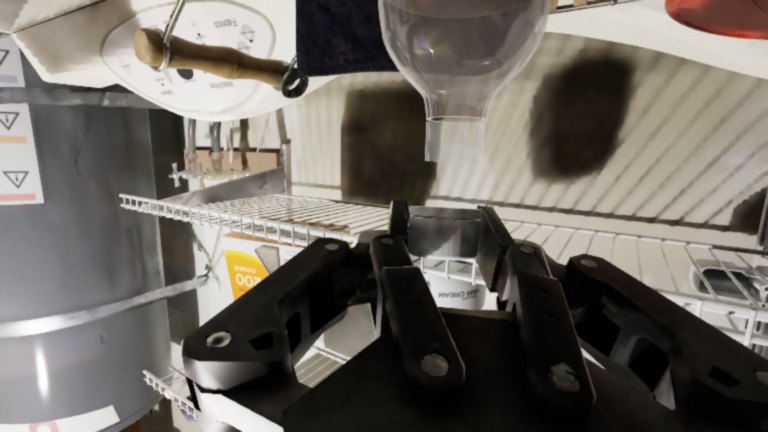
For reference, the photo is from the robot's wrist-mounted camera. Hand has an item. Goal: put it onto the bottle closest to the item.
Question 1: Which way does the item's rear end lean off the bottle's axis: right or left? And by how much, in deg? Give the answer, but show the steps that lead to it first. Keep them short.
Leading end at [445, 207]
20 mm back along its center line: [442, 253]
If it were straight, that would be at [442, 252]
The difference has a component of 0.0 px left
At about 2.33 px/mm, that's 0.0 / 2.33 = 0.0 mm
Its rear end leans asin(0.0 / 20) = 0° that way
So: 0°

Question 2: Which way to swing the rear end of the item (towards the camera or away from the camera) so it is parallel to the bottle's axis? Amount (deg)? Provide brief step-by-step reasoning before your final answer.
Leading end at [445, 207]
20 mm back along its center line: [442, 253]
If it were straight, that would be at [442, 252]
The difference has a component of 1.9 px towards the camera
At about 0.64 px/mm, that's 1.9 / 0.64 = 3.0 mm
Its rear end leans asin(3.0 / 20) = 9° that way, so its leading end points away from the camera
So: 9° away
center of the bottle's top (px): [453, 161]
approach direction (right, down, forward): [0.02, -0.98, -0.18]
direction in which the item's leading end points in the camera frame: [0.05, -1.00, -0.04]
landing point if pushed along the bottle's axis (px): [447, 162]
